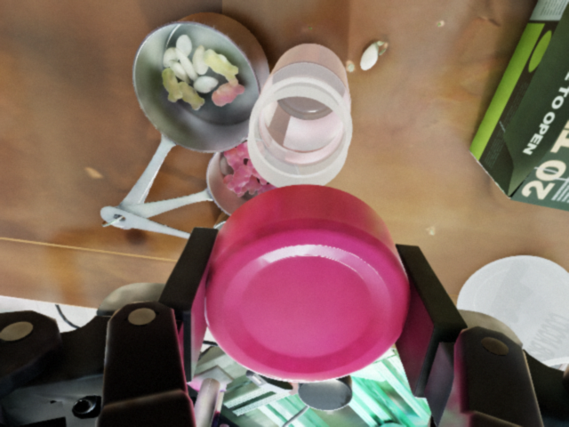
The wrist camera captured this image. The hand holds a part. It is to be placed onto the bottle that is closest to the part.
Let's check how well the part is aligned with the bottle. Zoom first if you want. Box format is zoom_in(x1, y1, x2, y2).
zoom_in(150, 77, 500, 427)
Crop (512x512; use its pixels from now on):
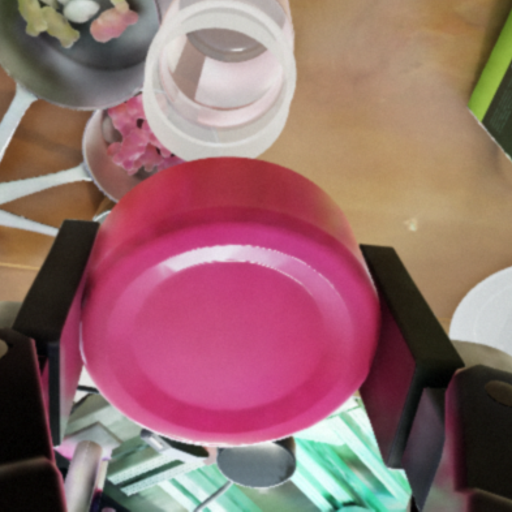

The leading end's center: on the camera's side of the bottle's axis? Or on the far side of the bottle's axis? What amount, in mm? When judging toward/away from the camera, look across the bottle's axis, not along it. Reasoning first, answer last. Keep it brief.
Leading end at (224, 277), bottle at (219, 81)
Gap along the axis ≈ 95.9 mm
Pushed straight on, it lands at (240, 100)
Its miss has a component of 15.9 px away from the camera
Scale that way ≈ 2.84 px/mm
Offset = 15.9 / 2.84 = 5.6 mm
Final answer: 5.6 mm to the far side

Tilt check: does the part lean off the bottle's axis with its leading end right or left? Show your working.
Leading end at (224, 277)
20 mm back along its center line: (228, 347)
If it were straight, that would be at (218, 351)
The difference has a component of 10.1 px right
At about 5.95 px/mm, that's 10.1 / 5.95 = 1.7 mm
Its rear end leans asin(1.7 / 20) = 5° that way, so its leading end points left
Final answer: left
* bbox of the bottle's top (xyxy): [147, 6, 292, 147]
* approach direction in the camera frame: [0.10, -0.51, 0.85]
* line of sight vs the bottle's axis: 20°
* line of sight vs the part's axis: 36°
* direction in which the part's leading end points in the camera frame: [0.01, -0.47, 0.88]
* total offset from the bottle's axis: 9.6 mm
